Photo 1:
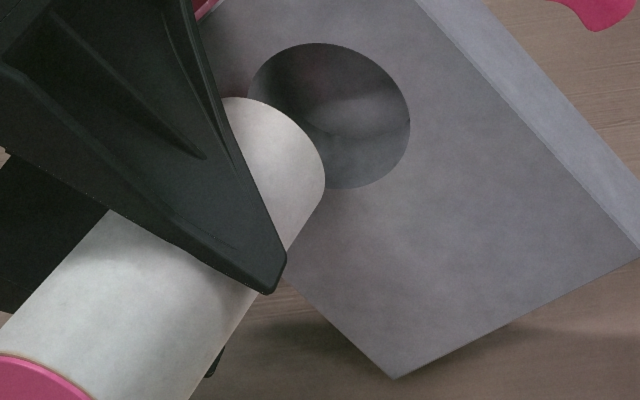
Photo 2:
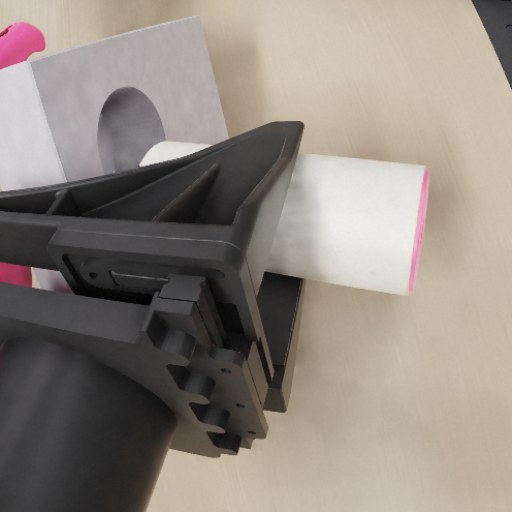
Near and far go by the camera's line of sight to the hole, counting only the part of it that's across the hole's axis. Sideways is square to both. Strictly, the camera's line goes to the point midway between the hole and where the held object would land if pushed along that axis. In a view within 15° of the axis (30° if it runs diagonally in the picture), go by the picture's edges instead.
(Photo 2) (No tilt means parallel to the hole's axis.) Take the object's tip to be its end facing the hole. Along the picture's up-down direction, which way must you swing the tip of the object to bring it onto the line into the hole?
Downward
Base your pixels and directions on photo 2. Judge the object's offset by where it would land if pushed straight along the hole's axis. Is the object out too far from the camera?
Yes
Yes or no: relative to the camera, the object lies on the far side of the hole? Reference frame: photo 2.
Yes
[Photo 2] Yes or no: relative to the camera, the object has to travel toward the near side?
Yes
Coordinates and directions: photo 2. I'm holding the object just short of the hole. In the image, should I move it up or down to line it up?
up
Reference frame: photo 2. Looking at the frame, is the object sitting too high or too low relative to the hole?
Too low
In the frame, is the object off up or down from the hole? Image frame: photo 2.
down
